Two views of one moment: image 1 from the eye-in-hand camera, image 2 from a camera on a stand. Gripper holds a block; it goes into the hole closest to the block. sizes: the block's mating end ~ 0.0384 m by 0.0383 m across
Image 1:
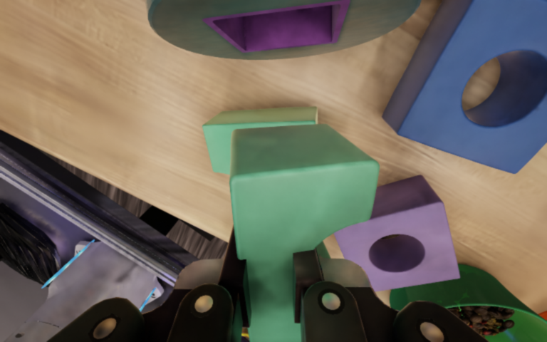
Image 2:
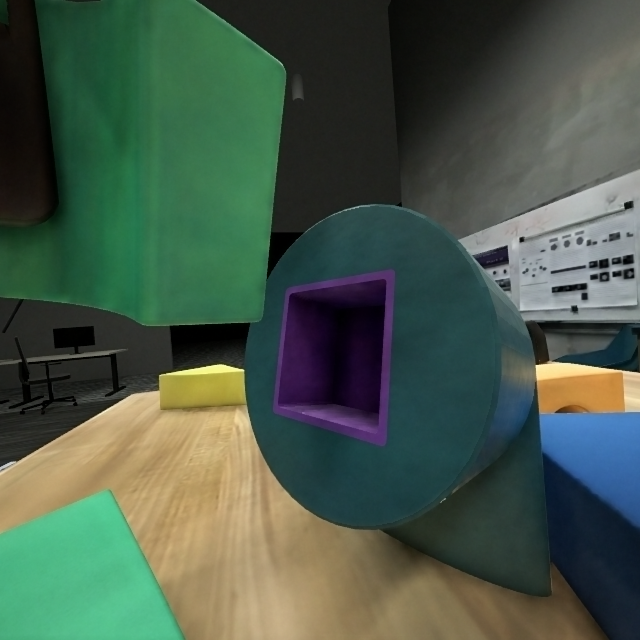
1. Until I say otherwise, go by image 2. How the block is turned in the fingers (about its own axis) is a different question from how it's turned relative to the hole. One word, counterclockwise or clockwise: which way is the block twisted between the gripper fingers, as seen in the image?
clockwise
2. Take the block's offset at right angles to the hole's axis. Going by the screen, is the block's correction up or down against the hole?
The correction is down on the screen.
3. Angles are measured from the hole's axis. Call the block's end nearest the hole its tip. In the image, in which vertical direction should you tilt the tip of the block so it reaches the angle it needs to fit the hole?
Down
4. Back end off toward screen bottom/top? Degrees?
Toward screen bottom, 12°
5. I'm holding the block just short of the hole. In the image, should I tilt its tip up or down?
Down
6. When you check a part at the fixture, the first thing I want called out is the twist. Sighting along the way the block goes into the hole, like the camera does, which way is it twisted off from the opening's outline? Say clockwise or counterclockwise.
clockwise
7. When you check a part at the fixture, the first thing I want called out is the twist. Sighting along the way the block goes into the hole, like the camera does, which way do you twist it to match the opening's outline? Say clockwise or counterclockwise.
counterclockwise
